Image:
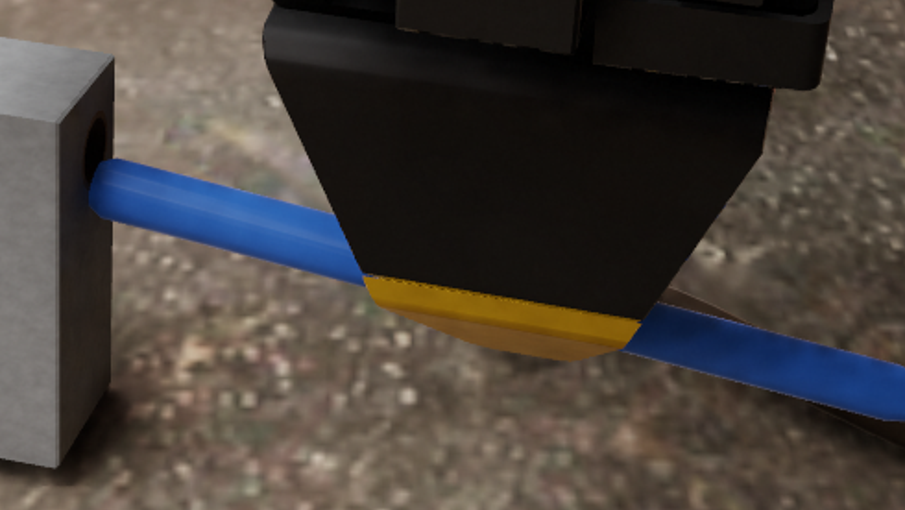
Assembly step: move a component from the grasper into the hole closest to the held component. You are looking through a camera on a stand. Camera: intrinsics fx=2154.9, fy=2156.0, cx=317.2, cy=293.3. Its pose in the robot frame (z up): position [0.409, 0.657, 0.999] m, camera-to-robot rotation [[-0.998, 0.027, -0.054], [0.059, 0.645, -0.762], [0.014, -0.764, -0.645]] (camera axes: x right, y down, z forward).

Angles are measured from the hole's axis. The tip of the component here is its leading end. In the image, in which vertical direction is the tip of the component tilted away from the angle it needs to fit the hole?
Up
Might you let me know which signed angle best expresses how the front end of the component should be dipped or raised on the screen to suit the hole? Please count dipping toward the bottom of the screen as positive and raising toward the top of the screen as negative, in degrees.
+5°
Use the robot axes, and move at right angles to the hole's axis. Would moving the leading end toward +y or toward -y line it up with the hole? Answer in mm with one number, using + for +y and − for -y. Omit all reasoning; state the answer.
-3.6
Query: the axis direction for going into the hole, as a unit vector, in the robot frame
[0.96, -0.29, 0.00]
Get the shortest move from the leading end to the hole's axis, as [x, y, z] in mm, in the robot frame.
[-1.1, -3.6, 3.3]
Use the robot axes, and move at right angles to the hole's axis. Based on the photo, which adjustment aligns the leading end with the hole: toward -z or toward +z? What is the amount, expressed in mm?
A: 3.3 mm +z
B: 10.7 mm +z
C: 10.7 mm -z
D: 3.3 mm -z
A
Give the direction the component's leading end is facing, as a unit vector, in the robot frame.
[0.95, -0.31, 0.11]
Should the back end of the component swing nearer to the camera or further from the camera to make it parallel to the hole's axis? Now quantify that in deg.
3° nearer
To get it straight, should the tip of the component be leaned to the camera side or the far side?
Lean it 3° to the far side.
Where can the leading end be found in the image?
(96, 184)
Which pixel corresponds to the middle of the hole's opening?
(95, 150)
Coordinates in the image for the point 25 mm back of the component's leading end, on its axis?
(259, 227)
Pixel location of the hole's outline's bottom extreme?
(89, 184)
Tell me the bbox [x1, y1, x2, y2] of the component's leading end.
[86, 156, 105, 212]
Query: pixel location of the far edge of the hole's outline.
(104, 152)
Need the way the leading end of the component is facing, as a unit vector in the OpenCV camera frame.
[-0.96, -0.25, 0.11]
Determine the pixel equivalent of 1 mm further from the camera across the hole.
1.9
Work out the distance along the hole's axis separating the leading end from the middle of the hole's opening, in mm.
1.3
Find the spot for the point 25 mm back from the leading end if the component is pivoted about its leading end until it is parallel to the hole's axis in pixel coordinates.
(261, 211)
